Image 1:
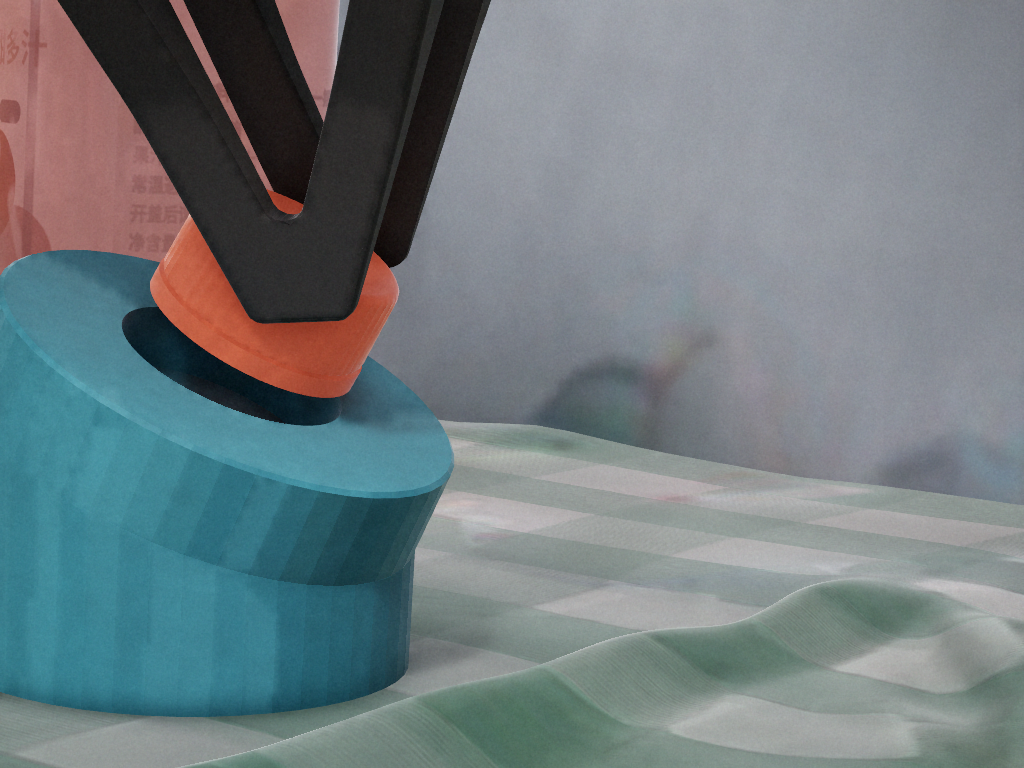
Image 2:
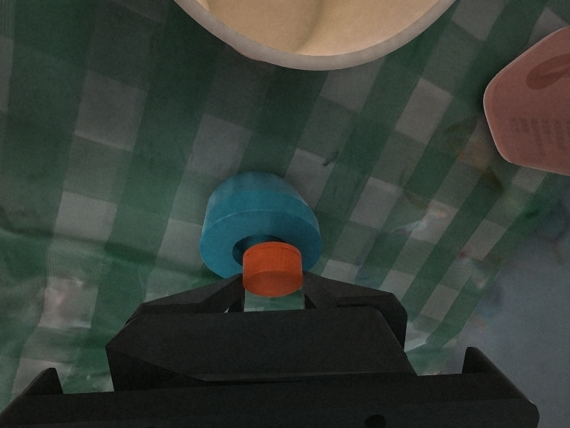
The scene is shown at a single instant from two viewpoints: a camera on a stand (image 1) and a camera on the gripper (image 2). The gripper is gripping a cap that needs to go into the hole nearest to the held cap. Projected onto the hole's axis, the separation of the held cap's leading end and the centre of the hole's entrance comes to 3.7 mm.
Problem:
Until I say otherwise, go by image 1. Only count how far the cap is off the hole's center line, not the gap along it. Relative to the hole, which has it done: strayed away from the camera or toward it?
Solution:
away

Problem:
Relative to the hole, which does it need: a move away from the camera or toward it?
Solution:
toward

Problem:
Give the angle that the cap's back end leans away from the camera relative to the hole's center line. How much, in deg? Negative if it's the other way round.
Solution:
-1

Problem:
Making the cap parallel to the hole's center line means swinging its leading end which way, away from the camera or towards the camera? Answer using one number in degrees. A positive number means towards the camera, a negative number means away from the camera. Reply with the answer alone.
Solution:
1

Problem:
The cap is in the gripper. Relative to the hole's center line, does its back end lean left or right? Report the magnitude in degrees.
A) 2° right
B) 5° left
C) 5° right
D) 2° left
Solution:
C

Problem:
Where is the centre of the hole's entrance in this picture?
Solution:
[233, 364]

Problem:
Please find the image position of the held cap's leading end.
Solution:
[252, 332]

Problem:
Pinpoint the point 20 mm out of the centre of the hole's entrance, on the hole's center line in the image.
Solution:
[286, 242]

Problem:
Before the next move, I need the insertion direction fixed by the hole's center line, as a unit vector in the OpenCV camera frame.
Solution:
[-0.41, 0.86, 0.30]

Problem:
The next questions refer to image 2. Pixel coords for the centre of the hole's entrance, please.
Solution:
[261, 253]

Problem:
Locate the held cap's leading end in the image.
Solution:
[272, 258]

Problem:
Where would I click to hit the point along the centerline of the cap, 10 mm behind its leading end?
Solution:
[272, 274]

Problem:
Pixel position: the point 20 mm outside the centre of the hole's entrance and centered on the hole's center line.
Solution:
[261, 284]

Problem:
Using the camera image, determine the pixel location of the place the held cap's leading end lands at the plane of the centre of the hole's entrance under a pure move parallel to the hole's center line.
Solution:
[272, 253]

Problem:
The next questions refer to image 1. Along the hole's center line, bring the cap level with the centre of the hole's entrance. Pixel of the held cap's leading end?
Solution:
[242, 354]

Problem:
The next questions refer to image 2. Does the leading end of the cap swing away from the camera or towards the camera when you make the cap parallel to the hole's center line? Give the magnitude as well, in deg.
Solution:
5° away

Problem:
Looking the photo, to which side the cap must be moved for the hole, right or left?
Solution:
Left

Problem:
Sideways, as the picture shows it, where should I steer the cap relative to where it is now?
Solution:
Further left
